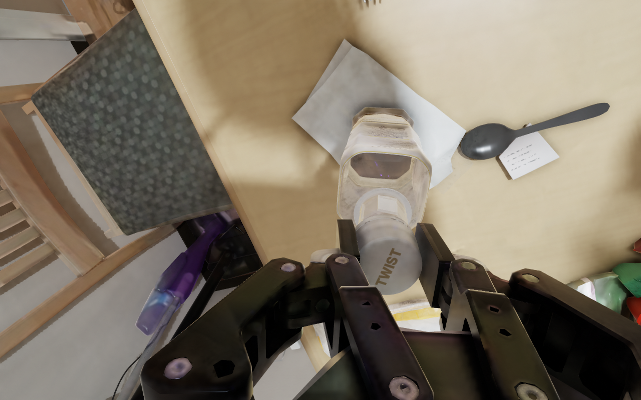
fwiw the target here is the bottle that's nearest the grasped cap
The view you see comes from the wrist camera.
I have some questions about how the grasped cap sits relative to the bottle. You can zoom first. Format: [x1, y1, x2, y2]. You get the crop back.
[340, 180, 450, 290]
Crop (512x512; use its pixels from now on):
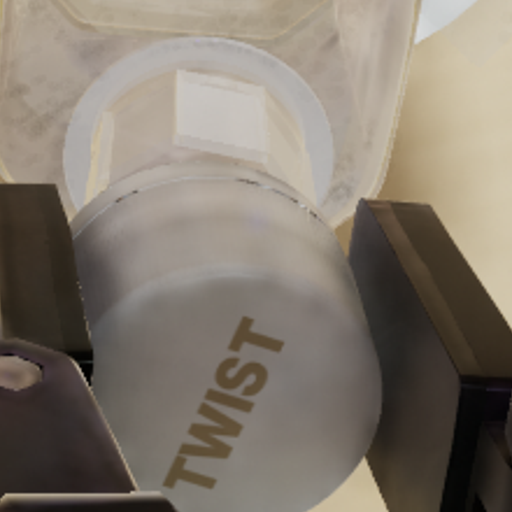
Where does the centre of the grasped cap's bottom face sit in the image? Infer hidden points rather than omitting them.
(193, 299)
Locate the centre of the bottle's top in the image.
(196, 241)
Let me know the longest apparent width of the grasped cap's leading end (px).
309 px
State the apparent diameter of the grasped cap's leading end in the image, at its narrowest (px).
265 px
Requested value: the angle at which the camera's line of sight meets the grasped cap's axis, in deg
30°
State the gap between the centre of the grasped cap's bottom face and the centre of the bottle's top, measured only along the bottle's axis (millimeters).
12.2 mm
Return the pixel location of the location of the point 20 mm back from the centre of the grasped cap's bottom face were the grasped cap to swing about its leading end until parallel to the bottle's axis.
(194, 409)
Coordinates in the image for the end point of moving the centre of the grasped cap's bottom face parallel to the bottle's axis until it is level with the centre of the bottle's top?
(193, 242)
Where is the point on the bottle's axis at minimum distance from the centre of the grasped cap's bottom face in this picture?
(196, 298)
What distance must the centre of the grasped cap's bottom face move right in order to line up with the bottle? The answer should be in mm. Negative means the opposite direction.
+0.3
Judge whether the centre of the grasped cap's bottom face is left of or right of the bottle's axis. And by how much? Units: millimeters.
left, 0.3 mm
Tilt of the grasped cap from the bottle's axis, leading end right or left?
left
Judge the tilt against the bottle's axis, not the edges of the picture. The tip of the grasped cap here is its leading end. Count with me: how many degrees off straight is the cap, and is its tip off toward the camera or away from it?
2 degrees, away from the camera.
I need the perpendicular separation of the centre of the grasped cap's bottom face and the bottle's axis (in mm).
0.3 mm
